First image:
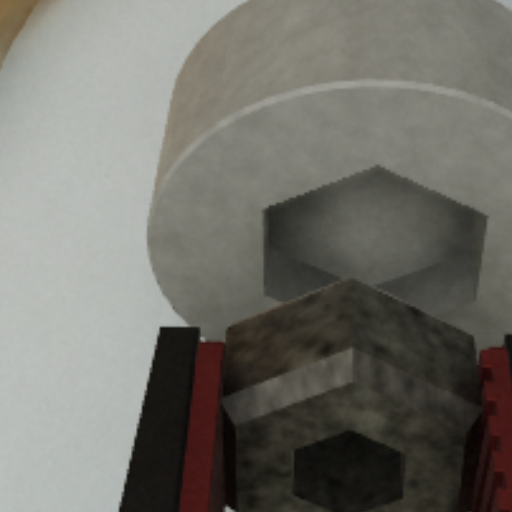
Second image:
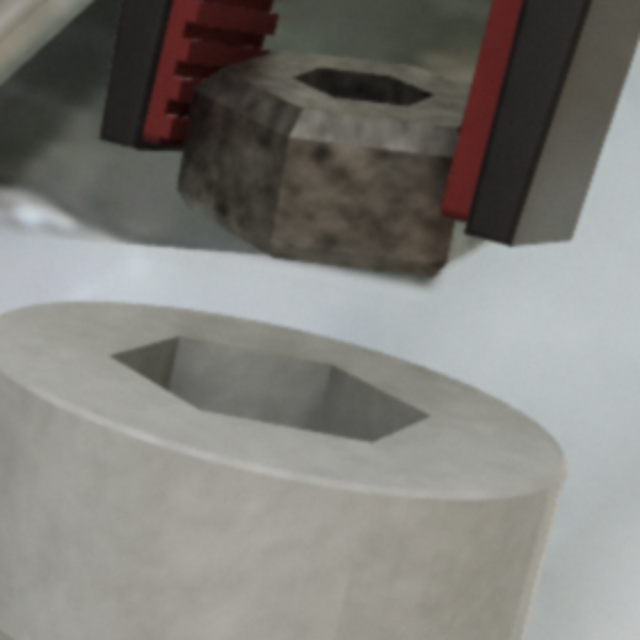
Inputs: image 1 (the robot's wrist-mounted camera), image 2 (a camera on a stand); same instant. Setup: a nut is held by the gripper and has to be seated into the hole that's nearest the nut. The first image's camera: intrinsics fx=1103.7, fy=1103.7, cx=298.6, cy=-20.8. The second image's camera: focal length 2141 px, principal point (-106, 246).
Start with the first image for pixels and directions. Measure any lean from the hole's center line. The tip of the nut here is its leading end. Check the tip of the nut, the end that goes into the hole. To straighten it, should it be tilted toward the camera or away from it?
Toward the camera
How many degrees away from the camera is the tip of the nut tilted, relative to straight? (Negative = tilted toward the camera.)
7.4°
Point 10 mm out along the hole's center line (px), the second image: (289, 298)
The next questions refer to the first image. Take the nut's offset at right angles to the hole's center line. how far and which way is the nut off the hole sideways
3.6 mm left
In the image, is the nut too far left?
Yes
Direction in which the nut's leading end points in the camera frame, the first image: [0.03, -0.46, 0.89]
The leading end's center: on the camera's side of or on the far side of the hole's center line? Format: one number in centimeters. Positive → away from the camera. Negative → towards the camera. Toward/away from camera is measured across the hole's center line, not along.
-0.02
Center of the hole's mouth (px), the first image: (372, 256)
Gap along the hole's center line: 1.91 cm
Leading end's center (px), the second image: (337, 226)
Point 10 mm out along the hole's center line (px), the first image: (373, 314)
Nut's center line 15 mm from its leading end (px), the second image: (362, 91)
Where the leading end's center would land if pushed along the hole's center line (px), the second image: (299, 395)
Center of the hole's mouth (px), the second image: (269, 385)
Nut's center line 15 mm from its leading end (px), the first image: (348, 471)
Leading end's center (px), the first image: (347, 371)
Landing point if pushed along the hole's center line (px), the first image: (347, 256)
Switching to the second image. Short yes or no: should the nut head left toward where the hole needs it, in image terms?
Yes
